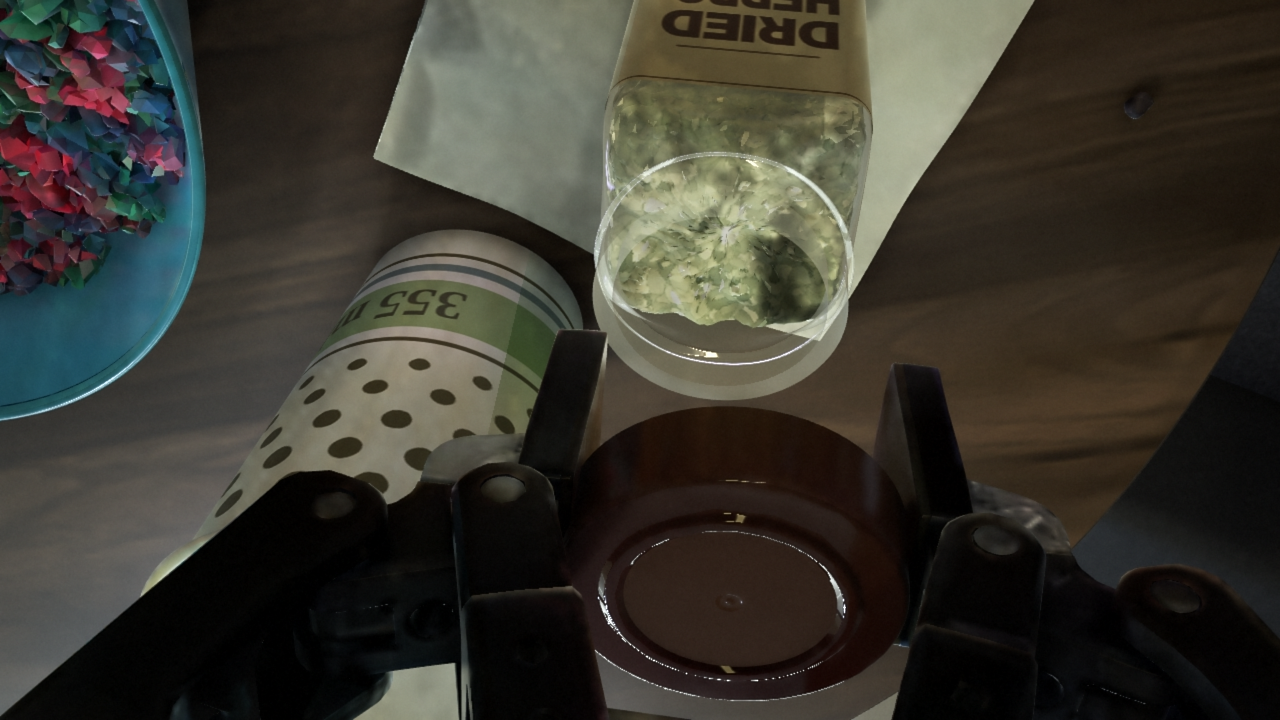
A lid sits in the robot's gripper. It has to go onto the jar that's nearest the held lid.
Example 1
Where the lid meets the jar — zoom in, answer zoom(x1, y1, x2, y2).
zoom(380, 80, 1020, 720)
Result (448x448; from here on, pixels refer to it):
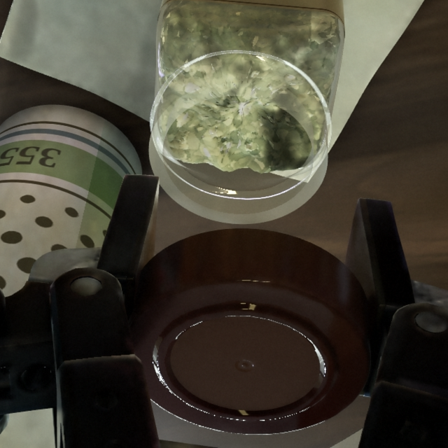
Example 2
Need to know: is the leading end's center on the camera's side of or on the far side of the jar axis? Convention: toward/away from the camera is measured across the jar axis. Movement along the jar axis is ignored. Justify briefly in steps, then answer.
Leading end at (248, 313), jar at (237, 158)
Gap along the axis ≈ 33.6 mm
Pushed straight on, it lands at (256, 198)
Its miss has a component of 38.1 px away from the camera
Scale that way ≈ 3.58 px/mm
Offset = 38.1 / 3.58 = 10.6 mm
So: Far side
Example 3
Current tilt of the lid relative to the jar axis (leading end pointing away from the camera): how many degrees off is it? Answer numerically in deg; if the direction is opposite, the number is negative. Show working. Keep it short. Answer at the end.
Leading end at (248, 313)
10 mm back along its center line: (245, 355)
If it were straight, that would be at (245, 355)
The difference has a component of 0.1 px away from the camera
At about 3.52 px/mm, that's 0.1 / 3.52 = 0.0 mm
Its back end leans asin(0.0 / 10) = 0° that way
So: 0
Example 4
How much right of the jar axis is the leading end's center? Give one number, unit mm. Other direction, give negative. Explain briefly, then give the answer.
Leading end at (248, 313), jar at (237, 158)
Gap along the axis ≈ 33.6 mm
Pushed straight on, it lands at (256, 198)
Its miss has a component of 22.1 px right
Scale that way ≈ 4.66 px/mm
Offset = 22.1 / 4.66 = 4.7 mm
So: 4.7
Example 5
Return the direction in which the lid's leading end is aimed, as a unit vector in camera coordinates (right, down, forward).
[0.11, -0.65, 0.75]
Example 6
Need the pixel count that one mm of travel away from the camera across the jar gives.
3.7
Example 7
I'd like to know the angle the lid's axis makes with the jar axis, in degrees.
0°
